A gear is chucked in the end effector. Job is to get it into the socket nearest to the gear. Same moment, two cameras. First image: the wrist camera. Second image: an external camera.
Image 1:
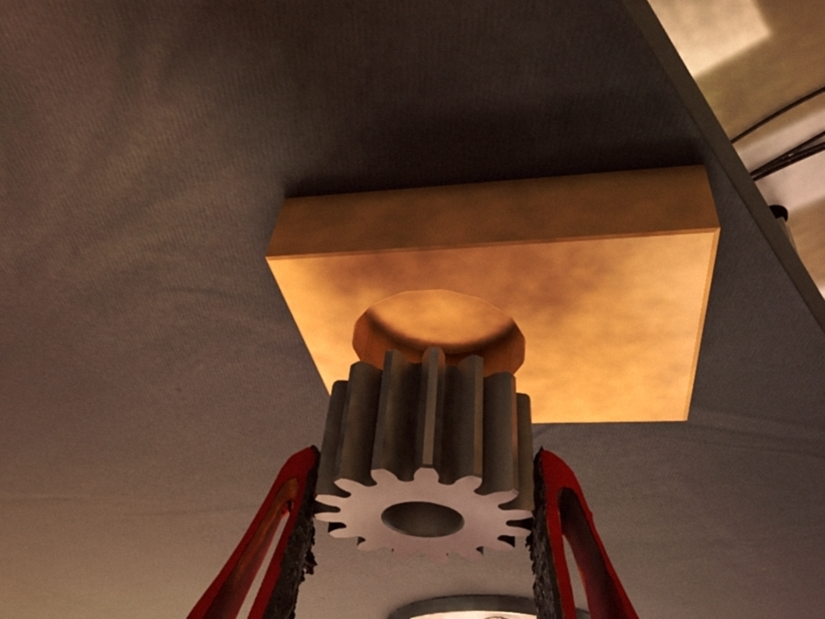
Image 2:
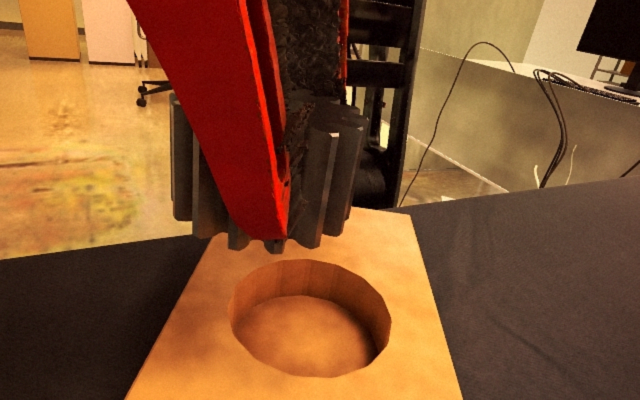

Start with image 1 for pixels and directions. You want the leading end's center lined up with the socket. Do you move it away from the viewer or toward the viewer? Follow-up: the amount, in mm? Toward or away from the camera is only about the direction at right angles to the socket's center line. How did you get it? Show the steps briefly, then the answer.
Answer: Image 1: leading end at (430, 406), socket at (438, 348)
Image 2: leading end at (262, 205), socket at (311, 308)
Let g be the gap along the axis, d the offset away from image 1's camera, and s the offset to the right in image 1
s ≈ -0.6 mm
In image 1 it looks 12.5 mm out along the axis: 0.79 g + 0.61 d = 12.5
In image 2 it looks -15.7 mm across the axis (right is positive): 0.98 d + 0.18 s = -15.7
Solving: g = 28.1 mm, d = -15.9 mm
Final answer: Away, 15.9 mm
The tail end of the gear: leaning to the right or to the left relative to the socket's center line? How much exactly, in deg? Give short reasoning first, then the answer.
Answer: Leading end at (430, 406)
20 mm back along its center line: (424, 494)
If it were straight, that would be at (421, 493)
The difference has a component of 2.8 px to the right
At about 5.16 px/mm, that's 2.8 / 5.16 = 0.5 mm
Its tail end leans asin(0.5 / 20) = 1° that way, so its leading end points to the left
Final answer: Right, 1°
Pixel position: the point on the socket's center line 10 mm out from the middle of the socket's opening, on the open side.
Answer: (435, 380)
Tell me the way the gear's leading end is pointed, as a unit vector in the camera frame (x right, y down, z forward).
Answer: [0.07, -0.76, 0.64]
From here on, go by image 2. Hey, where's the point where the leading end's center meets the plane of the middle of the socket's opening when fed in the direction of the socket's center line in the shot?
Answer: (256, 292)
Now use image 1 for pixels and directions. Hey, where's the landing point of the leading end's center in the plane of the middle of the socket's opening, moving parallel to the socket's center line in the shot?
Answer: (439, 307)
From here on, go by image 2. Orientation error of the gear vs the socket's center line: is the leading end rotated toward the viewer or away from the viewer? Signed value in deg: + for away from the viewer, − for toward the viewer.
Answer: -1
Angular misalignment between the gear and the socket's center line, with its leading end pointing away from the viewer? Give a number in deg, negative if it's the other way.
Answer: -1
